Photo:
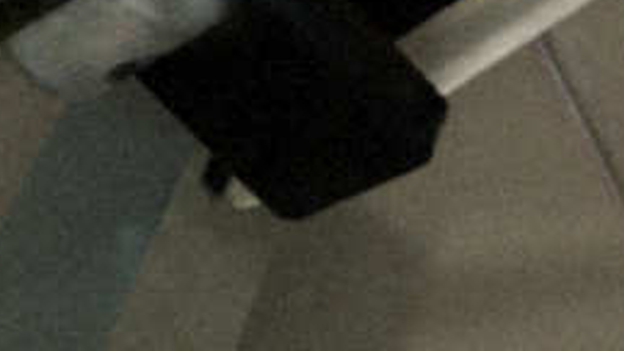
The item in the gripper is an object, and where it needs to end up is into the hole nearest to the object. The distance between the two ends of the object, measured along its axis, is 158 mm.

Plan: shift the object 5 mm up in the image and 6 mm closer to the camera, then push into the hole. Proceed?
No. That move goes the wrong way. Swing the object's rear end 11.6° down in the image and 8.3° farther from the camera, pivoting on its leading end. Move the object 5 mm up in the image and 6 mm farther from the camera. Then slide it straight in.
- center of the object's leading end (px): [231, 191]
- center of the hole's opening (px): [231, 144]
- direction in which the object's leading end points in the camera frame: [-0.55, 0.50, 0.67]
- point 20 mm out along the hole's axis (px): [369, 99]
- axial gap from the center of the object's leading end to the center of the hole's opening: 3 mm
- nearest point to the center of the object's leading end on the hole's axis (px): [249, 138]
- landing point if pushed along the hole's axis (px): [213, 197]
